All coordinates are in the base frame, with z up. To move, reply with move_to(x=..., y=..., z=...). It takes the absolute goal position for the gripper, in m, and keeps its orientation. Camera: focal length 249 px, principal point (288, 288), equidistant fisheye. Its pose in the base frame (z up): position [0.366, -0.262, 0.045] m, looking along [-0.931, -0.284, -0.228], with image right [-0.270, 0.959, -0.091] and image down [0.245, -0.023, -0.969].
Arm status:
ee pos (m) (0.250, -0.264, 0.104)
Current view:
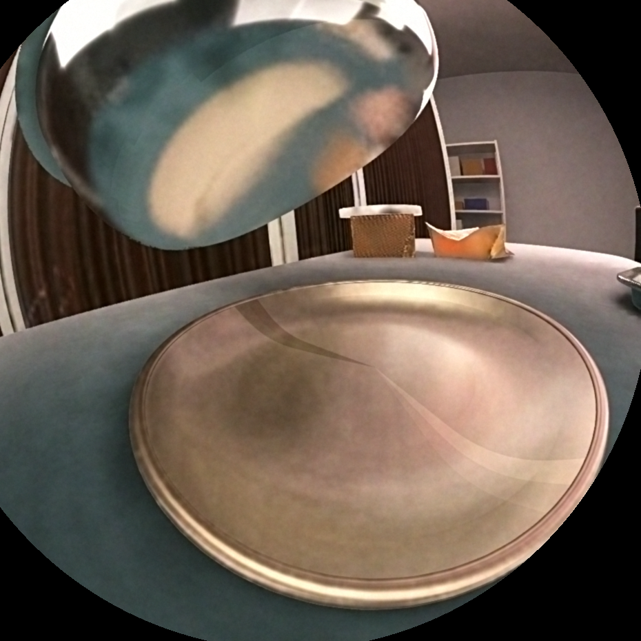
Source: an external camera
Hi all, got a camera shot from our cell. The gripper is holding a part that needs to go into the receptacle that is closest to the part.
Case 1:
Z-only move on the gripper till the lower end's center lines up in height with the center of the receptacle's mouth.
move_to(x=0.250, y=-0.264, z=0.060)
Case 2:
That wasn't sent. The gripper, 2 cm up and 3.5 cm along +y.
move_to(x=0.250, y=-0.229, z=0.124)
